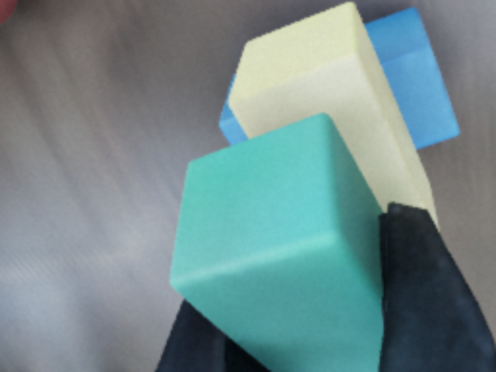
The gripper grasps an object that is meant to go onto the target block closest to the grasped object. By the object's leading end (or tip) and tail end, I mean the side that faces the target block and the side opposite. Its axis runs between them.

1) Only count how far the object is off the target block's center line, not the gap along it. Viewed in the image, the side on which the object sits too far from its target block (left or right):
Left
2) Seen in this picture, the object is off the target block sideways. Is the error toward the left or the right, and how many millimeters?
Toward the left, 6.3 mm
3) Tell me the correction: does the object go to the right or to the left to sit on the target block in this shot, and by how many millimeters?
To the right, 6.3 millimeters
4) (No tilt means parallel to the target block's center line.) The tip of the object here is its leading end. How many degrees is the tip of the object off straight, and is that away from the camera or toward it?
6°, toward the camera
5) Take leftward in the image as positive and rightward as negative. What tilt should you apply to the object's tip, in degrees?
-4°
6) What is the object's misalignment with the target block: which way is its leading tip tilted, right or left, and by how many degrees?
Left, 4 degrees
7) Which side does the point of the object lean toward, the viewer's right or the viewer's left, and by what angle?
The viewer's left, 4°
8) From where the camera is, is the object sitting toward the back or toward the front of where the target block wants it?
back
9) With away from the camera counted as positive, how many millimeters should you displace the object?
-4.8 mm
